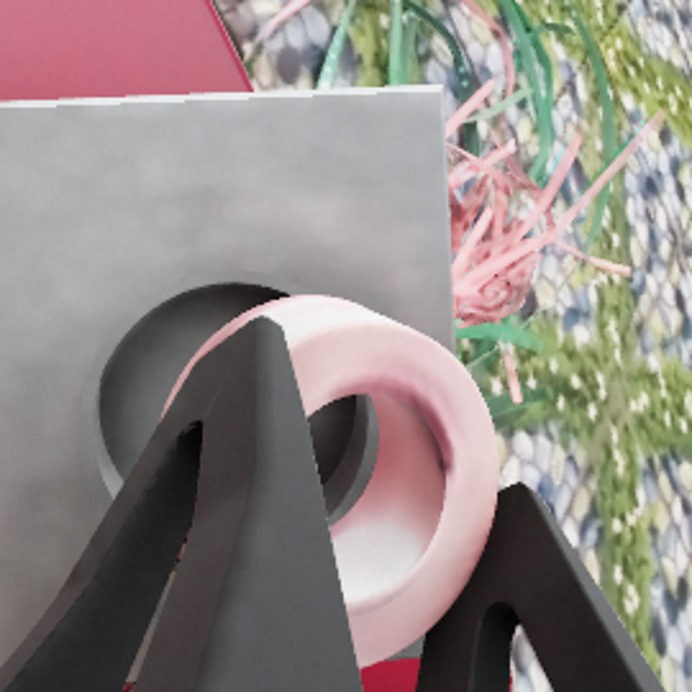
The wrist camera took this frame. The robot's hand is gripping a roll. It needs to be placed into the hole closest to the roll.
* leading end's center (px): [299, 447]
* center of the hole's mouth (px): [231, 421]
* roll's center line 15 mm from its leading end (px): [345, 487]
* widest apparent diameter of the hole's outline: 281 px
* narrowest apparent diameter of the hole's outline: 272 px
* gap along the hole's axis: 21 mm
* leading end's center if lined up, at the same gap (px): [238, 470]
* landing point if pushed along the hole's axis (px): [284, 402]

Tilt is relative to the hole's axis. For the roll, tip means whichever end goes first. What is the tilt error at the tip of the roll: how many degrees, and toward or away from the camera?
4° toward the camera

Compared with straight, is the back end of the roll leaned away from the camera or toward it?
Away from the camera

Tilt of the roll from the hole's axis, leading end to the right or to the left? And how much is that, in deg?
left, 17 degrees

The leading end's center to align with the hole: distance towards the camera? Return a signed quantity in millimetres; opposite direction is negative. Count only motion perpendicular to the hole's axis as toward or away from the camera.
-1

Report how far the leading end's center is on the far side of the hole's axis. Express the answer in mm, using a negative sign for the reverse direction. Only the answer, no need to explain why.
-1
